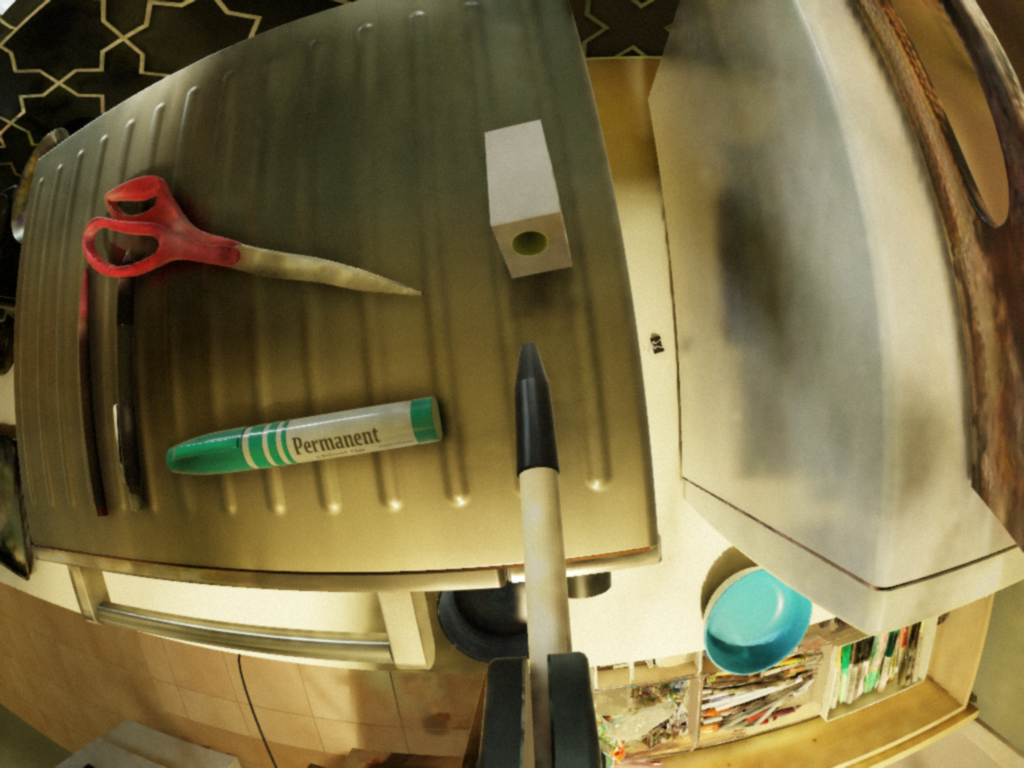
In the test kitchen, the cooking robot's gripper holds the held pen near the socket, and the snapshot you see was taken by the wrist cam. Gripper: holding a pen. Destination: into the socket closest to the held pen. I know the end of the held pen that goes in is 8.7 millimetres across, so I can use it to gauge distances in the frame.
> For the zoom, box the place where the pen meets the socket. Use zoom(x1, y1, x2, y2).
zoom(400, 170, 740, 510)
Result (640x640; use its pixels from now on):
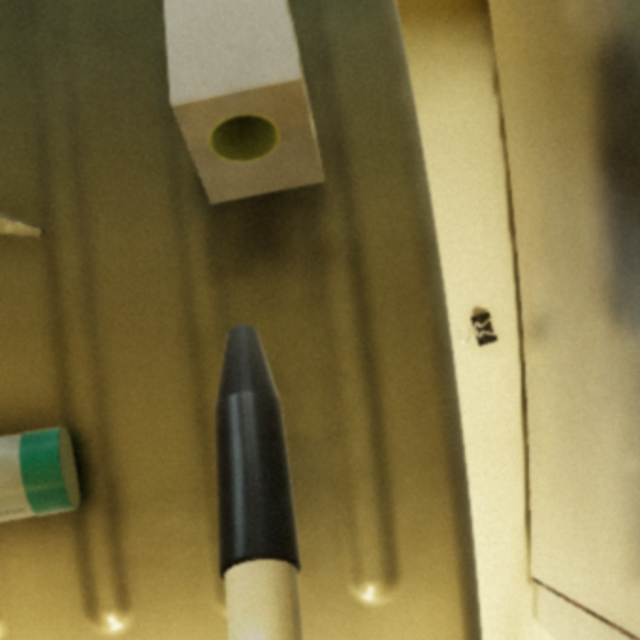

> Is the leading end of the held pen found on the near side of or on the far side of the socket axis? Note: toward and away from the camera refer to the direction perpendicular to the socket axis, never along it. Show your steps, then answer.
Leading end at [242, 332], socket at [244, 138]
Gap along the axis ≈ 29.4 mm
Pushed straight in, it lands at [223, 163]
Its miss has a component of 22.3 px to the far side
Scale that way ≈ 4.55 px/mm
Offset = 22.3 / 4.55 = 4.9 mm
So: Far side

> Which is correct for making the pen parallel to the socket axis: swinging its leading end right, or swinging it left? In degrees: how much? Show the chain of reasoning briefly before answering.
Leading end at [242, 332]
30 mm back along its center line: [258, 543]
If it were straight, that would be at [264, 554]
The difference has a component of 4.3 px left
At about 8.73 px/mm, that's 4.3 / 8.73 = 0.5 mm
Its rear end leans asin(0.5 / 30) = 1° that way, so its leading end points right
So: 1° left

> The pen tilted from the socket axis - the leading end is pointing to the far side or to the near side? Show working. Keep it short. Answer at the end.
If it were straight, the pen would be seen about 59° from end-on
It's seen about 52° from end-on
Its rear end leans 59 - 52 = 7° to the near side, so its leading end points to the far side
So: Far side
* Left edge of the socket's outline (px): [210, 142]
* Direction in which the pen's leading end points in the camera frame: [-0.04, -0.83, 0.55]
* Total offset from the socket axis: 5.9 mm
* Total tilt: 7°
